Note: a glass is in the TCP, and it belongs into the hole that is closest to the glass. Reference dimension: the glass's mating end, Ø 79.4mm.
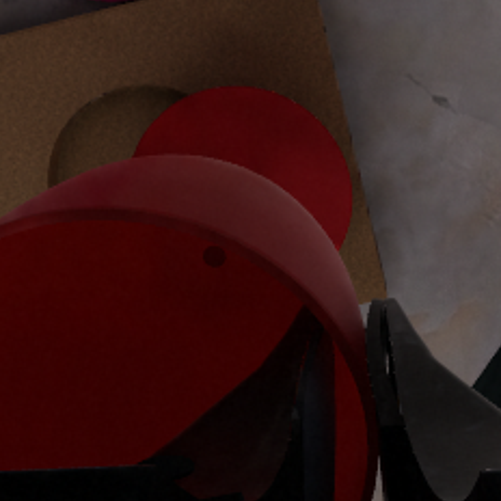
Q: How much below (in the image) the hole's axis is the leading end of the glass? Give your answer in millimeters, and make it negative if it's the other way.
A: -3.4
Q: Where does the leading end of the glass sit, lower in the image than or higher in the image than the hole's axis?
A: higher
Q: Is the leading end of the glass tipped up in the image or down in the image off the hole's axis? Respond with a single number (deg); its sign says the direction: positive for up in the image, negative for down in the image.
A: 3
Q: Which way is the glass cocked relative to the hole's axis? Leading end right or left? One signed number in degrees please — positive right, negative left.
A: -1
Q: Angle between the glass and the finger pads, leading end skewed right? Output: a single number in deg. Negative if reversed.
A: -1
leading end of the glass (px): x=240, y=198
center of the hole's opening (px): x=152, y=190
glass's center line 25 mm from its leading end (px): x=231, y=217
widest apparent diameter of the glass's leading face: 226 px
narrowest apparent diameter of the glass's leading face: 214 px
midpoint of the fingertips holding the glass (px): x=348, y=291
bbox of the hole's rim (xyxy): [48, 84, 255, 288]
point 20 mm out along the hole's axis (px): x=139, y=201
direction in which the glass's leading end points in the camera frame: [-0.03, -0.32, 0.95]
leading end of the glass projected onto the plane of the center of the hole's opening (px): x=251, y=181
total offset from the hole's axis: 39.6 mm
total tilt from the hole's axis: 3°
